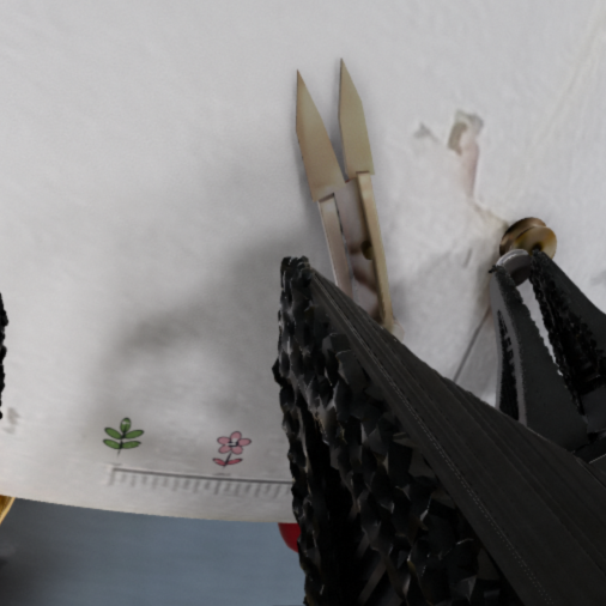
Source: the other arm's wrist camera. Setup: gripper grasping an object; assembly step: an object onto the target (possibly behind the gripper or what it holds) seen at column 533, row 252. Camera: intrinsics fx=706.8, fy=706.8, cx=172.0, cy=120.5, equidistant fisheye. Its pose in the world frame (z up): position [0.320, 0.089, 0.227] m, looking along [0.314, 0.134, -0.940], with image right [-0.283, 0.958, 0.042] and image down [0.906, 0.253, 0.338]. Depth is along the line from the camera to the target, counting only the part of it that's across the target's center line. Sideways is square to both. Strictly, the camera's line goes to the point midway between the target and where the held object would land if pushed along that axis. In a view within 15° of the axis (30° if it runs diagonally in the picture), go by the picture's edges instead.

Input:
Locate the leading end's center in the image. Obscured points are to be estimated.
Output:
(511, 266)
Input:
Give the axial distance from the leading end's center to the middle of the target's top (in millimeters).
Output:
3.0
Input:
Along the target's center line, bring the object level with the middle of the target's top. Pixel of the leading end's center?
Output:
(508, 262)
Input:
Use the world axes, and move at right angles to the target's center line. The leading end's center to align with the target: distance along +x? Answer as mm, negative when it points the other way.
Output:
-6.7
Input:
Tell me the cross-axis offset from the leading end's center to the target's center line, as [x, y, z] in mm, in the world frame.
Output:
[-6.7, 9.7, 0.0]
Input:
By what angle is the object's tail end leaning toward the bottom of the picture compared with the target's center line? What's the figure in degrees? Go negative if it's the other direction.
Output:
3
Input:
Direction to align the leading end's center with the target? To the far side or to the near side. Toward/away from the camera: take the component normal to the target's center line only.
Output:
Far side
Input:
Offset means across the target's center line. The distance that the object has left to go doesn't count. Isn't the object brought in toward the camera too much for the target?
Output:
Yes
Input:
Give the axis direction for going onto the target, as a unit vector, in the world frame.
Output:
[0.00, 0.00, -1.00]
